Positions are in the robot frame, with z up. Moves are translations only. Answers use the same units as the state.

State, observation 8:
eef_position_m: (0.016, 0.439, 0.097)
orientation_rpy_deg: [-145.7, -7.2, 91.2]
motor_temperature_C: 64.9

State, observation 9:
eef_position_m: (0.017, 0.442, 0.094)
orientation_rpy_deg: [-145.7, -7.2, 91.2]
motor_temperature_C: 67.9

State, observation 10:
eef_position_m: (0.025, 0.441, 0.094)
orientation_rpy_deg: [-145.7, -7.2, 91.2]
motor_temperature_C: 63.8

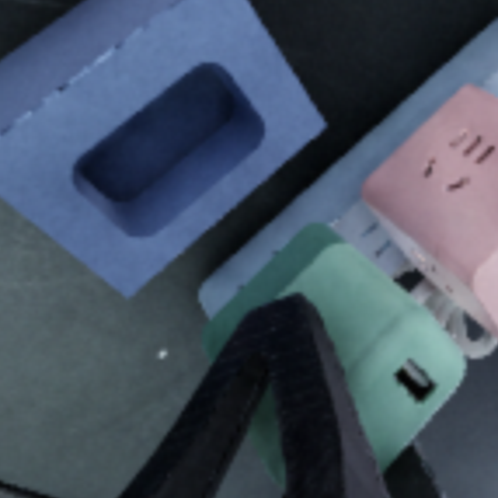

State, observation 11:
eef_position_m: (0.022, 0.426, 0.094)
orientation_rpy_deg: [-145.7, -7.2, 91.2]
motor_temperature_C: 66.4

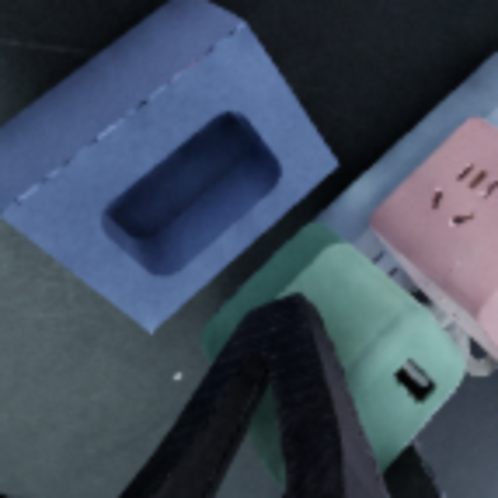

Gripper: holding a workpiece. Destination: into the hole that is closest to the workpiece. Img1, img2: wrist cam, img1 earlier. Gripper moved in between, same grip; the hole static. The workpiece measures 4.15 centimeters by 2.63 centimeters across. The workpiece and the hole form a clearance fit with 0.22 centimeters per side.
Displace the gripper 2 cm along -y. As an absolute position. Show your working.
Now at (0.022, 0.426, 0.094)
Move by (0.000, -0.020, 0.000)
x: 0.022 + 0.000 = 0.022
y: 0.426 - 0.020 = 0.406
z: 0.094 + 0.000 = 0.094
Answer: (0.022, 0.406, 0.094)
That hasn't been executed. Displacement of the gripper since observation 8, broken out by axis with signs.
(0.006, -0.013, -0.003)
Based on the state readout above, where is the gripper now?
(0.022, 0.426, 0.094)
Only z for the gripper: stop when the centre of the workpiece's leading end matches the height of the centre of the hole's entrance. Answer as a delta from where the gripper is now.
(0.000, 0.000, -0.014)
